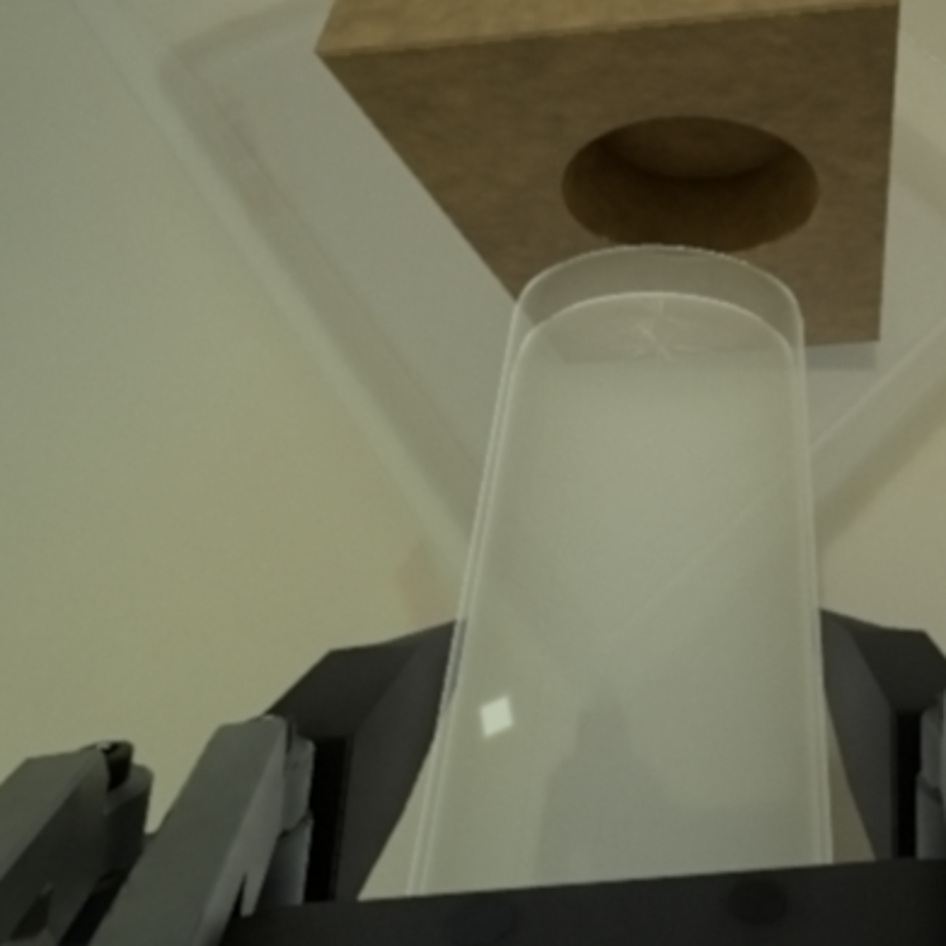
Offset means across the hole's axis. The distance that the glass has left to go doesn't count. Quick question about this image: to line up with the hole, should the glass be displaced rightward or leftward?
It should be displaced rightward.
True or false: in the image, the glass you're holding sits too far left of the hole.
True
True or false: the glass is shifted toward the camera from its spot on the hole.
True
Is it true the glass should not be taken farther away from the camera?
No
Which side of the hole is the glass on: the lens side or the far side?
the lens side
